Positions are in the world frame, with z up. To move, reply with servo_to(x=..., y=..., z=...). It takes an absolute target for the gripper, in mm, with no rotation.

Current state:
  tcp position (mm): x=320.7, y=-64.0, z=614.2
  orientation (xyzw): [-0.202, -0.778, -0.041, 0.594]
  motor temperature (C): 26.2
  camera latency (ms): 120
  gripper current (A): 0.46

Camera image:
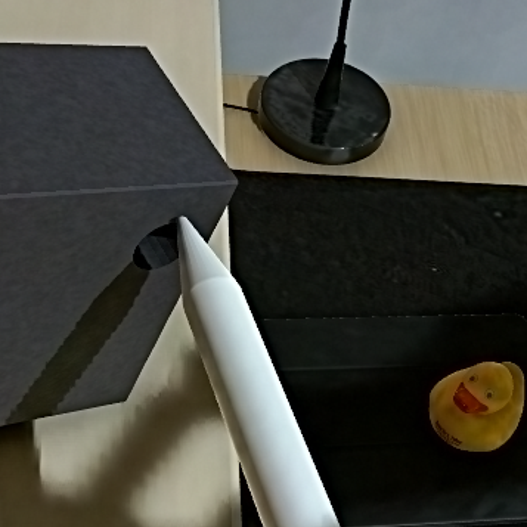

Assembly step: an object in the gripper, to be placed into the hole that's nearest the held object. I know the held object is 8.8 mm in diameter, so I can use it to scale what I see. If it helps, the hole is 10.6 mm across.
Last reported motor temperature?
26.2 C
